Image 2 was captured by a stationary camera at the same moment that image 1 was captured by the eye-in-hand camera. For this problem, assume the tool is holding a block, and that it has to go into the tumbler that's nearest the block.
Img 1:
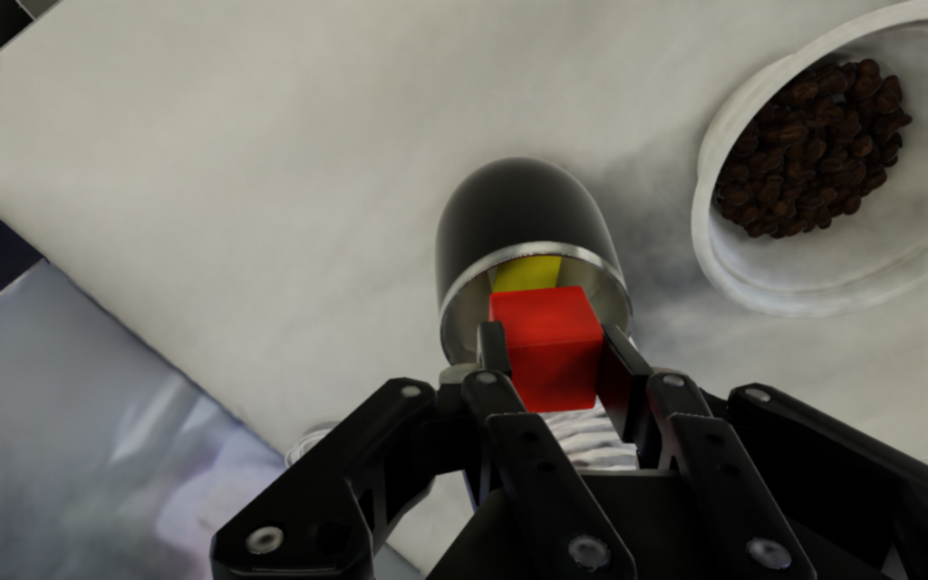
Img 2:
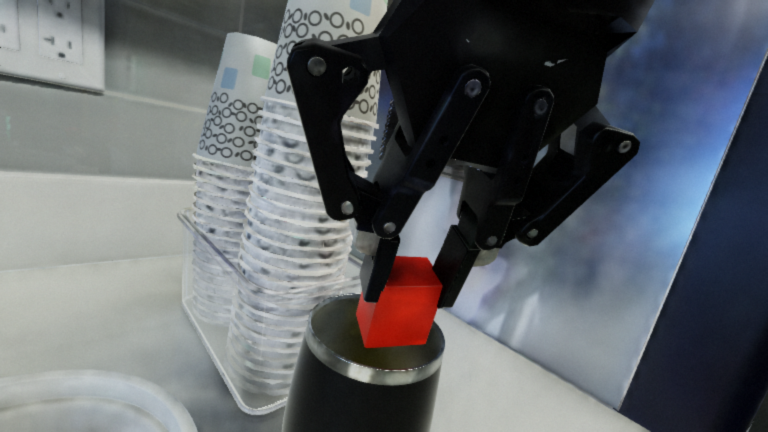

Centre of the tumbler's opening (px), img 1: [536, 333]
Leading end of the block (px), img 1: [532, 319]
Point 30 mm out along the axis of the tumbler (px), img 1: [546, 386]
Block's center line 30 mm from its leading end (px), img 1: [543, 370]
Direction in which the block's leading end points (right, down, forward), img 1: [-0.01, -0.53, 0.85]
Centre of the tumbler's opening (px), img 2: [377, 325]
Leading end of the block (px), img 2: [389, 329]
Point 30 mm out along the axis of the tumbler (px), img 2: [387, 277]
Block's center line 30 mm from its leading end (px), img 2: [401, 280]
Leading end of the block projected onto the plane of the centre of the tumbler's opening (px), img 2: [387, 337]
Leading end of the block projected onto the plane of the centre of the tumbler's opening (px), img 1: [531, 311]
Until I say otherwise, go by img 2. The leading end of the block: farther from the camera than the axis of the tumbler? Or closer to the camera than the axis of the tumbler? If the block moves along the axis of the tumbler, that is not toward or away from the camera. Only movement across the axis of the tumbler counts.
Closer
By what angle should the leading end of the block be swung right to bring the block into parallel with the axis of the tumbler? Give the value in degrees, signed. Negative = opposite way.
1
